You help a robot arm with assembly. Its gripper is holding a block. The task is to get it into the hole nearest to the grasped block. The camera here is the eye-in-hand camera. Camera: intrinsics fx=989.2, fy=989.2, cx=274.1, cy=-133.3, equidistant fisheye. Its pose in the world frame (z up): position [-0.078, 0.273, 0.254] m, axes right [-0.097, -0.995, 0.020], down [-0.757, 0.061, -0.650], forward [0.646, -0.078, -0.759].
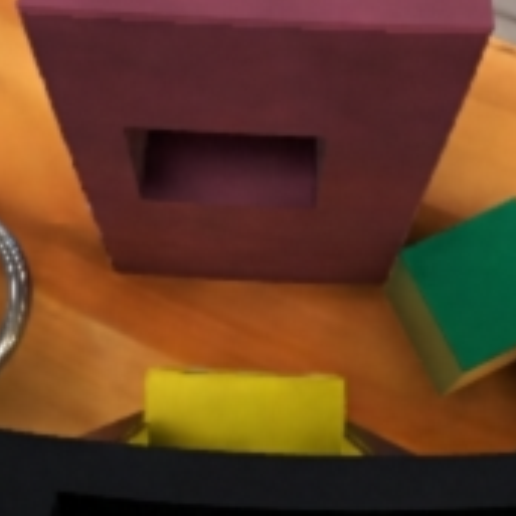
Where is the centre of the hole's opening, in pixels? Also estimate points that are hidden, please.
(226, 172)

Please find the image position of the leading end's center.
(249, 372)

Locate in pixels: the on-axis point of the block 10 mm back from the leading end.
(246, 432)

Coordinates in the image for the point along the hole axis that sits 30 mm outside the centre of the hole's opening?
(216, 340)

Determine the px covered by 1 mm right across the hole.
5.8

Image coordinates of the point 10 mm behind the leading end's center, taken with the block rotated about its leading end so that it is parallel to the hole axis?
(246, 431)

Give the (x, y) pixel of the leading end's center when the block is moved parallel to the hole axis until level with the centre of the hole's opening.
(258, 179)

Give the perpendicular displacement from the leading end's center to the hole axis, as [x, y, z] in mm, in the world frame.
[0.7, 5.4, 2.5]

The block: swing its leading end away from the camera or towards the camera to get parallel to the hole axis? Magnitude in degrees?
Away, 13 deg

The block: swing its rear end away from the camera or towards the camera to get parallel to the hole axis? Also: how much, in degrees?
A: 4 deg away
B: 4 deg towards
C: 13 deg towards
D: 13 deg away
C

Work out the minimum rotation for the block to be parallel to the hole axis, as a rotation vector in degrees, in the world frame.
[2, 13, 0]

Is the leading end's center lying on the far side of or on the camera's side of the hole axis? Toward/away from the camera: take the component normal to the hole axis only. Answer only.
Far side

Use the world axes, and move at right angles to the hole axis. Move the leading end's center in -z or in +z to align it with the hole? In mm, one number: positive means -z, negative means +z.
-2

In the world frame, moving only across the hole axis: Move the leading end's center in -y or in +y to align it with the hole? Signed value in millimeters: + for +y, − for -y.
+5

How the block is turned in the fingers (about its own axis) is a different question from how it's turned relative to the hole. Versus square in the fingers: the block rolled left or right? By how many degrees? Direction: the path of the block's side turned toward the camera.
Left, 2 deg

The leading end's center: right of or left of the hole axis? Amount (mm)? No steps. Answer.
Right, 6 mm

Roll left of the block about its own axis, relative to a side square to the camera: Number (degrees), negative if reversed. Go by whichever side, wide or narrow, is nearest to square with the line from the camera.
+2

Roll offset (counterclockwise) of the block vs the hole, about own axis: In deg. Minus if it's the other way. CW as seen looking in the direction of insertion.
+1
